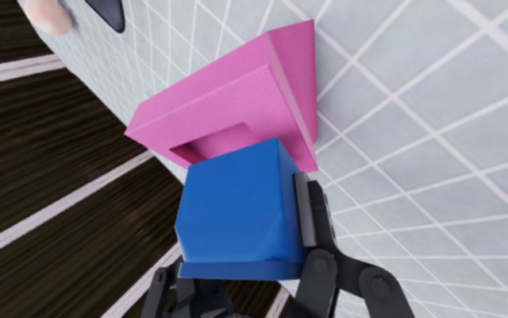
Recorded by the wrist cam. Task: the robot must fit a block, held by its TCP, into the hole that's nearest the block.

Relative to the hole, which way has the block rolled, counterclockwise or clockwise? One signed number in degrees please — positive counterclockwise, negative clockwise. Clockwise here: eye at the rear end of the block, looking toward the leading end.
1.1
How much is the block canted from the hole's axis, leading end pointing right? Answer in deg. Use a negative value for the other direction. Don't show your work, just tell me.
-0.3
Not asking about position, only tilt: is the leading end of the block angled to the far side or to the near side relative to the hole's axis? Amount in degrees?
Far side, 0.6 degrees
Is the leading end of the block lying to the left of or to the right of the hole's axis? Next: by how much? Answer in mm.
Right, 18.4 mm
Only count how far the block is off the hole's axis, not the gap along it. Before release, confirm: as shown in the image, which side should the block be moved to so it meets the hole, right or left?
Left
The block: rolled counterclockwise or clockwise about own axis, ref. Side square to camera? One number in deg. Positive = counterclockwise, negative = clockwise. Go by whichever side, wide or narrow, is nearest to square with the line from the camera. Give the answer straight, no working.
29.4
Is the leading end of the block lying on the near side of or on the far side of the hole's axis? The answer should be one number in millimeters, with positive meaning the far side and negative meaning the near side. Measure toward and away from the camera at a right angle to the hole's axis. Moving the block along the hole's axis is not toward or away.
-12.3
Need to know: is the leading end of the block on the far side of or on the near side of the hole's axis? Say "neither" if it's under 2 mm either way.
Near side
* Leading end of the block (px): [253, 174]
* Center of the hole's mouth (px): [229, 159]
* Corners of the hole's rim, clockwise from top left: [167, 149], [243, 121], [282, 168], [221, 182]
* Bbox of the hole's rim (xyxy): [167, 121, 282, 182]
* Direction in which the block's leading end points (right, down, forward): [0.01, -0.85, 0.53]
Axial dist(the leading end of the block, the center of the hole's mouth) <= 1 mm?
No
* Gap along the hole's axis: 18.5 mm
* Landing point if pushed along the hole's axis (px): [253, 152]
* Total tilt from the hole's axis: 0.7 degrees
